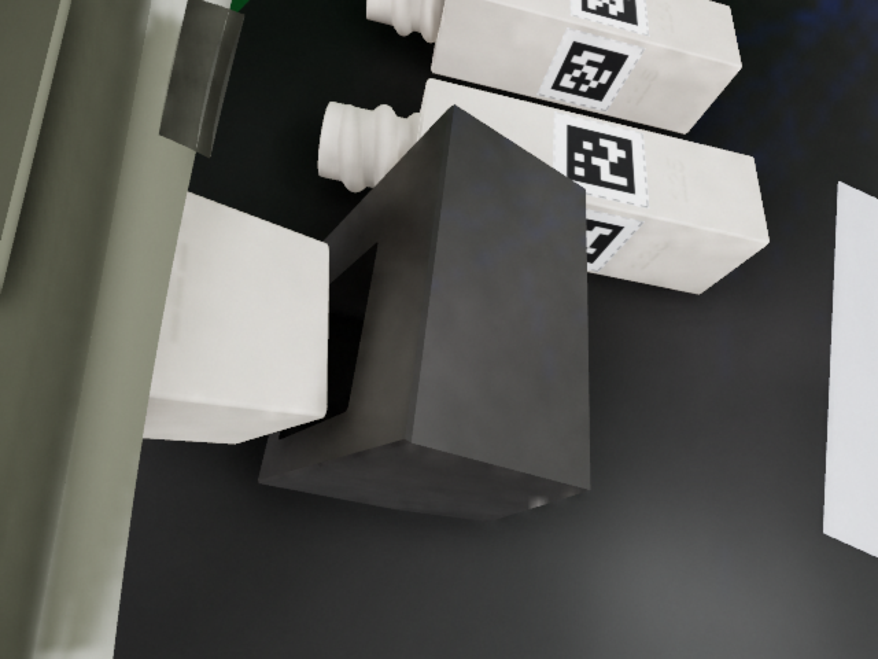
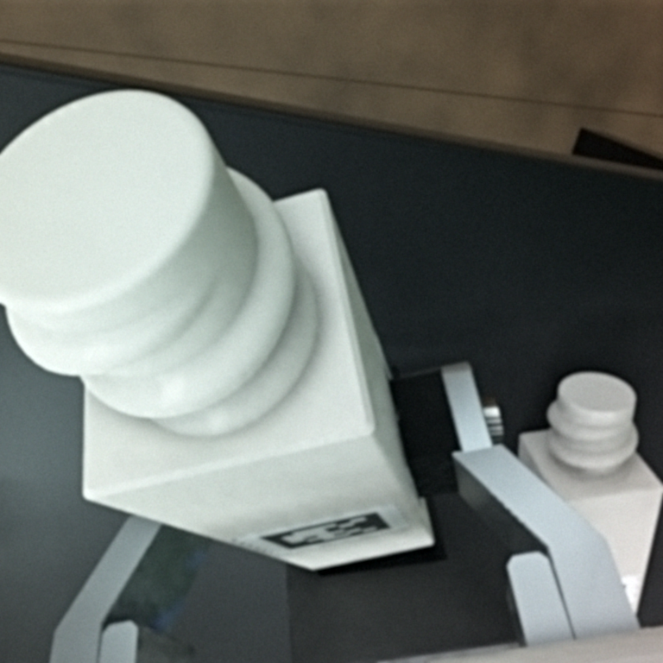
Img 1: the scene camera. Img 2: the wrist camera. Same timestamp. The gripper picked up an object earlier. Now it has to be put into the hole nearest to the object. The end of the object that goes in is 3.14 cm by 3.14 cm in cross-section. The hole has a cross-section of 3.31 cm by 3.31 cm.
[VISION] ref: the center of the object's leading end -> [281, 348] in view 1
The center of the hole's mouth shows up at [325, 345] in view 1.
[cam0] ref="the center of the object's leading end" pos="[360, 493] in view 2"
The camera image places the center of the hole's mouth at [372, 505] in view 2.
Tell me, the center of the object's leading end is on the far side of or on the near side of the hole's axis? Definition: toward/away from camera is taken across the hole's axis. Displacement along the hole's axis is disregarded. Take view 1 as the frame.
near side
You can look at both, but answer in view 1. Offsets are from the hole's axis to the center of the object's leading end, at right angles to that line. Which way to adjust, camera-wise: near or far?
Far.
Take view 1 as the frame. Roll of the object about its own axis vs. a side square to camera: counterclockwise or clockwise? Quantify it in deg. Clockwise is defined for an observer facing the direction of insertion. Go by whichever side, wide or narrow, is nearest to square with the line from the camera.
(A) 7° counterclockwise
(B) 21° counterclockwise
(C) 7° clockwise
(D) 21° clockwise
B
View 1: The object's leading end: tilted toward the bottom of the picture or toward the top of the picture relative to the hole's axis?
up
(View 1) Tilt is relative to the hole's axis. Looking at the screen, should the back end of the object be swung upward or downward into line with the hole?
upward
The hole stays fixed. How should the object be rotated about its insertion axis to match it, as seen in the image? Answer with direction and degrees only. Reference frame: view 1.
clockwise 2 degrees
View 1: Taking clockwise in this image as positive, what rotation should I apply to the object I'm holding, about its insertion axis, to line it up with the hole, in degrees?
+2°
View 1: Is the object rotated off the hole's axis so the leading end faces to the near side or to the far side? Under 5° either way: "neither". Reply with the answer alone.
far side
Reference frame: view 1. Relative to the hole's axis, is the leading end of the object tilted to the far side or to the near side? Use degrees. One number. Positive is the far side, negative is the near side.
14
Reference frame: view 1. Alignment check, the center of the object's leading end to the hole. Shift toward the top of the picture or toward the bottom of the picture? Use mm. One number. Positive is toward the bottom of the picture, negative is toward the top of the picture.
-3.2
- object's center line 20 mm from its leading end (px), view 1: [171, 326]
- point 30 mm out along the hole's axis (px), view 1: [164, 291]
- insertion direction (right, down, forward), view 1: [0.82, 0.32, 0.48]
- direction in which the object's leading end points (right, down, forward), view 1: [0.70, 0.21, 0.69]
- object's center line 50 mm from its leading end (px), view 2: [315, 443]
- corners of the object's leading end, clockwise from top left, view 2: [293, 448], [405, 422], [434, 543], [311, 569]
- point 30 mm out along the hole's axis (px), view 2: [372, 455]
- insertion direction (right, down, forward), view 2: [0.05, 0.62, 0.79]
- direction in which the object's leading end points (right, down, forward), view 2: [0.21, 0.42, 0.88]
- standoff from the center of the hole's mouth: 8.1 mm
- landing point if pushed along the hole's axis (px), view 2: [360, 505]
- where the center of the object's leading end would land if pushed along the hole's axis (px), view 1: [321, 361]
